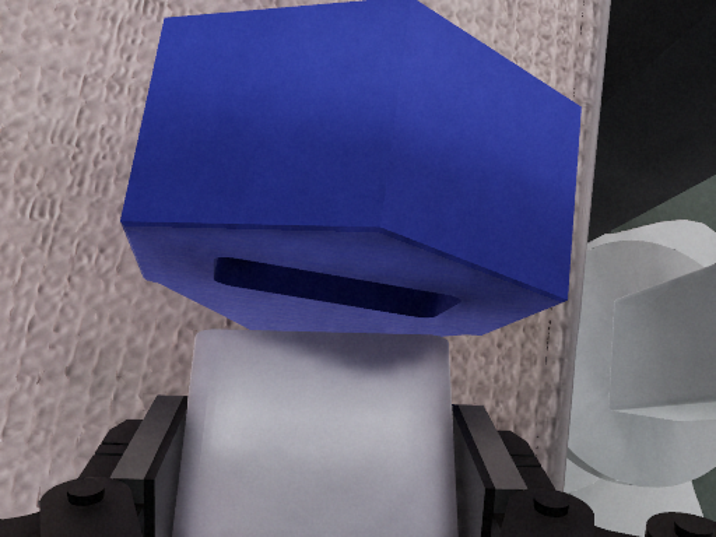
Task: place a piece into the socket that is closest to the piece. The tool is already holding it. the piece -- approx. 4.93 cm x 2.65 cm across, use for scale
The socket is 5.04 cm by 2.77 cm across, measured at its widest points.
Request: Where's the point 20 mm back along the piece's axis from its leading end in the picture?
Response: (319, 455)
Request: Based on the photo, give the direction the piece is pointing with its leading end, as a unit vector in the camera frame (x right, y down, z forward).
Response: [0.01, -0.88, 0.48]
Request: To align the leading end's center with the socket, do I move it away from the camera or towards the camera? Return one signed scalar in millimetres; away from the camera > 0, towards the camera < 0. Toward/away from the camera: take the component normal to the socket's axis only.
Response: +1.7
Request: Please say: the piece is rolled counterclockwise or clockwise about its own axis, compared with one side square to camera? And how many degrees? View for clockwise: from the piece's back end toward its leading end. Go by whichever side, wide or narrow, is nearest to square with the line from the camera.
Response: 1° counterclockwise
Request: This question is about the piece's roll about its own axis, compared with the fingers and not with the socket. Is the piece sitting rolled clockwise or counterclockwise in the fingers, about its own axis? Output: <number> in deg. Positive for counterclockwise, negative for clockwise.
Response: +1
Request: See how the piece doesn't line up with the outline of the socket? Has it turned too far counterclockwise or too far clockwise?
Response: counterclockwise
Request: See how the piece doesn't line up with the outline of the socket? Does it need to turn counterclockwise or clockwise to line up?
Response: clockwise
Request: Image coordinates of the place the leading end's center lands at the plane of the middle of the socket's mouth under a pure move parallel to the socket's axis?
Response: (332, 288)
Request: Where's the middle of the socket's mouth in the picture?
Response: (333, 290)
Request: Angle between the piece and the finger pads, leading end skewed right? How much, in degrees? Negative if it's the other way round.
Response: 0
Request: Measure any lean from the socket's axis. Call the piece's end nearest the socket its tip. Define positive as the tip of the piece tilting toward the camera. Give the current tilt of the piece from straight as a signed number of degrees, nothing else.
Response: -15
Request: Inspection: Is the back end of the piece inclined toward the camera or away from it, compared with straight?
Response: The back end is inclined 15° toward the camera.
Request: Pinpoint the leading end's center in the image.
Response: (322, 358)
